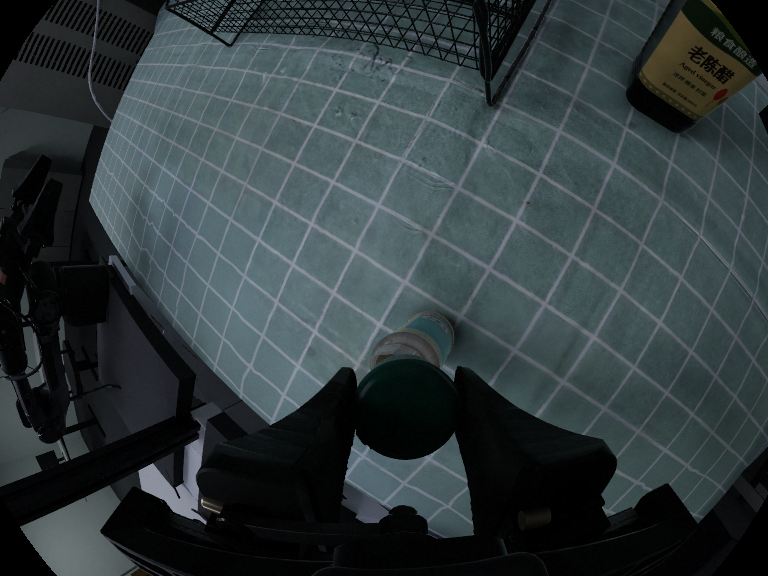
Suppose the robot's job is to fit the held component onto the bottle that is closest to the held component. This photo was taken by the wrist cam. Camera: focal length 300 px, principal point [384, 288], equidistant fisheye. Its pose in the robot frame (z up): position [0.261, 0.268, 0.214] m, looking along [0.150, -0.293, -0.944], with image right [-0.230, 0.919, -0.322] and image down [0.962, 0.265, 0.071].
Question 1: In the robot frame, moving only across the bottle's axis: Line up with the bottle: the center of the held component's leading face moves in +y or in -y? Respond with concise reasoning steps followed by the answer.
Move right ≈ -9.4 mm, along [-0.24, 0.97, 0.00]
Move down in the image ≈ 0.5 mm, along [0.97, 0.24, 0.00]
y: -9.4 × 0.97 + 0.5 × 0.24 = -9.0 mm
So: -y
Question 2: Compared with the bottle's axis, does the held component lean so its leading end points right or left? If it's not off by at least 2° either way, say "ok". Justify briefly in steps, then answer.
Leading end at [404, 394]
20 mm back along its center line: [404, 412]
If it were straight, that would be at [389, 416]
The difference has a component of 14.8 px right
At about 2.88 px/mm, that's 14.8 / 2.88 = 5.1 mm
Its rear end leans asin(5.1 / 20) = 15° that way, so its leading end points left
So: left
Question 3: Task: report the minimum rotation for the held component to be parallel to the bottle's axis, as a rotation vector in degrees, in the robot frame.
[13, 10, 0]
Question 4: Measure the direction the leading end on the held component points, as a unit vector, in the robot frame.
[0.17, -0.22, -0.96]
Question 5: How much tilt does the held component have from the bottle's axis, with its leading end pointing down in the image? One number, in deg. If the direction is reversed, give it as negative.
6
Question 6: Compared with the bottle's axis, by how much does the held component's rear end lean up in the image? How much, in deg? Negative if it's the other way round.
6
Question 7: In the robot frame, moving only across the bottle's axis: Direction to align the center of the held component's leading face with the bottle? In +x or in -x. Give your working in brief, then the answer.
Move right ≈ -9.4 mm, along [-0.24, 0.97, 0.00]
Move down in the image ≈ 0.5 mm, along [0.97, 0.24, 0.00]
x: -9.4 × -0.24 + 0.5 × 0.97 = 2.7 mm
So: +x
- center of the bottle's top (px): [388, 385]
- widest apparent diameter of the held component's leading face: 83 px
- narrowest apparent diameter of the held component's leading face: 77 px
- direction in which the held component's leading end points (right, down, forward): [0.07, 0.03, 1.00]
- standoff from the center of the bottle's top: 8.1 mm
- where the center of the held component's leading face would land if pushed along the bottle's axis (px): [409, 386]
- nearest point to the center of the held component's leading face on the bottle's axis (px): [382, 392]
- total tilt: 16°
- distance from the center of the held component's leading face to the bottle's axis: 9.4 mm
